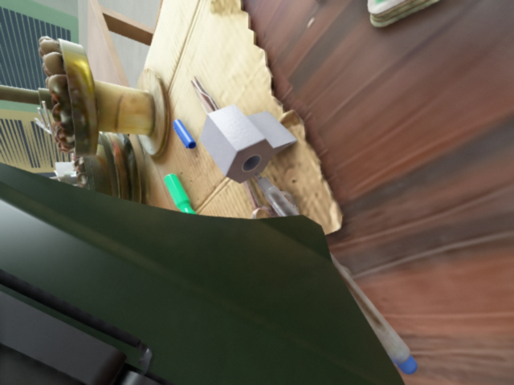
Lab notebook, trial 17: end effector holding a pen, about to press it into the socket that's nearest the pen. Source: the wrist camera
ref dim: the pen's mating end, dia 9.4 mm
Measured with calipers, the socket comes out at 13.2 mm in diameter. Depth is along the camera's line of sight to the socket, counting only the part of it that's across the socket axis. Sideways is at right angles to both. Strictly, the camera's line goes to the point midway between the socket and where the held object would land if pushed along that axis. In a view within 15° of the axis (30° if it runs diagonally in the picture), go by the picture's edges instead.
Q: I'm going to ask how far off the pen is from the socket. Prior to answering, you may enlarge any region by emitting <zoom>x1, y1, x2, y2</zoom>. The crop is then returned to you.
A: <zoom>210, 120, 310, 220</zoom>
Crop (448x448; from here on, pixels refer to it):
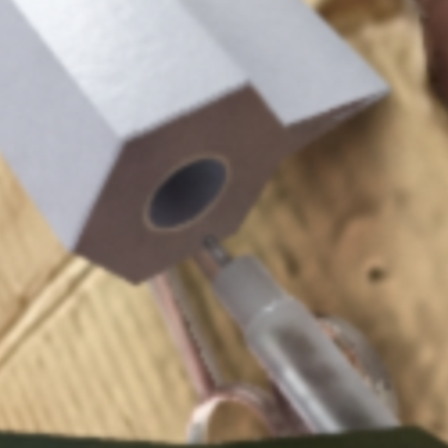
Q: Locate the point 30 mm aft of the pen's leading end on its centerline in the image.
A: [329, 395]
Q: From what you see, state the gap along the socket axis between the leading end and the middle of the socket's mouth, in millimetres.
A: 5 mm
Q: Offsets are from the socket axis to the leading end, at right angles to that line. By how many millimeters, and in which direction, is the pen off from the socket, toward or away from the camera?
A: 4 mm away from the camera
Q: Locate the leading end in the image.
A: [204, 236]
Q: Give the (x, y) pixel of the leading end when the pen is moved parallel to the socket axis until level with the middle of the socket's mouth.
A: [187, 215]
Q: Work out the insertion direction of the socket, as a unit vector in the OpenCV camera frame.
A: [-0.55, -0.73, 0.40]
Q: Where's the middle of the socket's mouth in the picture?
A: [187, 194]
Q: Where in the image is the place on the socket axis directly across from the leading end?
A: [205, 216]
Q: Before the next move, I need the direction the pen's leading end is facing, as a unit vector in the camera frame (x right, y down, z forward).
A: [-0.55, -0.73, 0.41]
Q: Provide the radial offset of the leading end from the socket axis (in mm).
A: 5 mm
